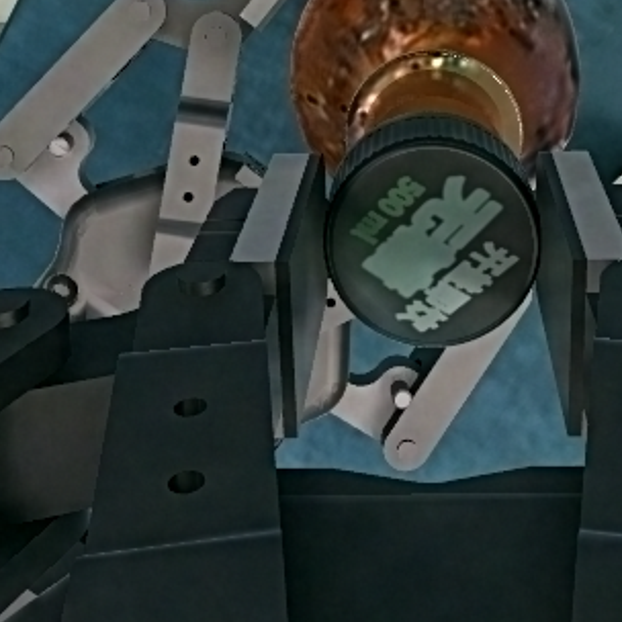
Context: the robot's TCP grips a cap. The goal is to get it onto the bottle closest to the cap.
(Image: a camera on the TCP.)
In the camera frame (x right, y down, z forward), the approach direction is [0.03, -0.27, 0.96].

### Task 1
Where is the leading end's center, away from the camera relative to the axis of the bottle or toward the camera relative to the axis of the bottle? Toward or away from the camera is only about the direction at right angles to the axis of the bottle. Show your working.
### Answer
Leading end at (430, 210), bottle at (434, 165)
Gap along the axis ≈ 24.8 mm
Pushed straight on, it lands at (434, 152)
Its miss has a component of 13.6 px toward the camera
Scale that way ≈ 5.43 px/mm
Offset = 13.6 / 5.43 = 2.5 mm
So: toward

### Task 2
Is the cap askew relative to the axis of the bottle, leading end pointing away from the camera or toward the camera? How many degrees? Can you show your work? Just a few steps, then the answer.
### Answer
If it were straight, the cap would be seen about 24° from end-on
It's seen about 17° from end-on
Its tail end leans 24 - 17 = 7° toward the camera, so its leading end points away from the camera
So: 7° away

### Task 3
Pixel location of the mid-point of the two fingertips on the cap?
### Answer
(431, 235)

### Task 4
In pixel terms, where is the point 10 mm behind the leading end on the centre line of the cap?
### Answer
(430, 231)

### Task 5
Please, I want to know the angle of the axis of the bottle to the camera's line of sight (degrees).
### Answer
21

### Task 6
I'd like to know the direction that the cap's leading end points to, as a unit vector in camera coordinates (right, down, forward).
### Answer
[0.00, -0.16, 0.99]

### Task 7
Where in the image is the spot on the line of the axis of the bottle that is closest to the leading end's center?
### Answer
(429, 225)
